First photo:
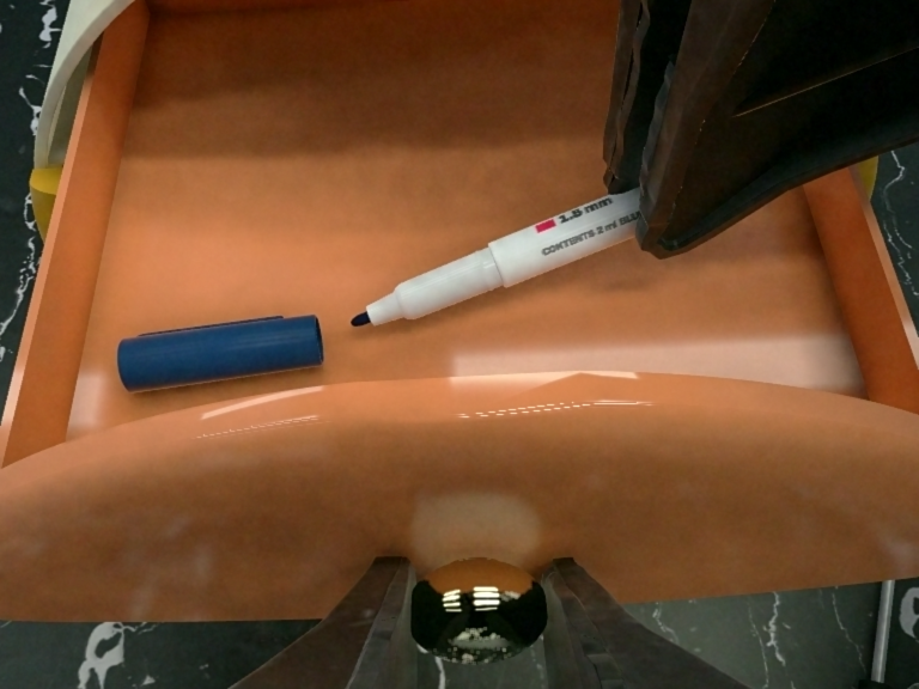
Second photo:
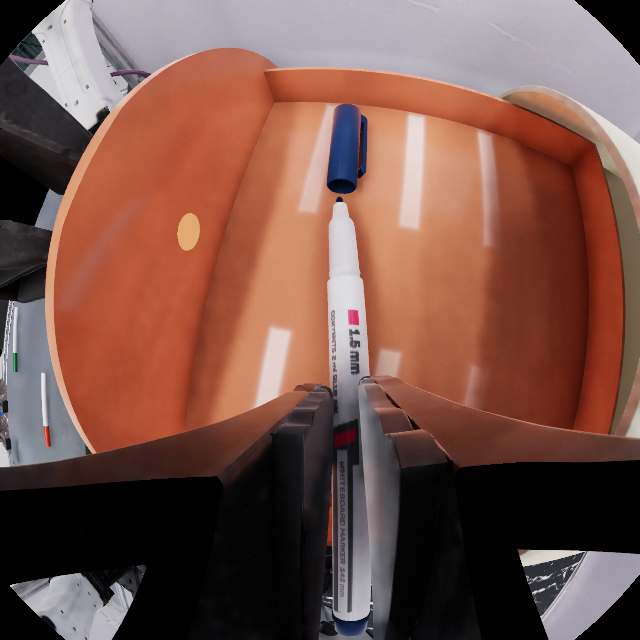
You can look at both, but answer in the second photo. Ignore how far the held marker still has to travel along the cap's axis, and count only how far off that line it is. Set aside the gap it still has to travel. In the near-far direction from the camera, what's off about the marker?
It's too near the camera.
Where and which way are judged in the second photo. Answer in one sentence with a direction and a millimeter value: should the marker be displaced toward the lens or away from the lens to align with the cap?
It should be displaced 4.7 mm away from the lens.
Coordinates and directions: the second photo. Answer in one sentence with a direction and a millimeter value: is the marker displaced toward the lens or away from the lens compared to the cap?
It is displaced 4.7 mm toward the lens.
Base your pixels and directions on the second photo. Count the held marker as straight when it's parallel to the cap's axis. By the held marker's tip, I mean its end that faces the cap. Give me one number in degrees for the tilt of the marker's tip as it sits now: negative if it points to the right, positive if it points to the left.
+7°
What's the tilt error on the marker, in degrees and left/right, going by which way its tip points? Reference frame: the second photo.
7° left
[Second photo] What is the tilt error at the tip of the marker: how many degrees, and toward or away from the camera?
14° away from the camera
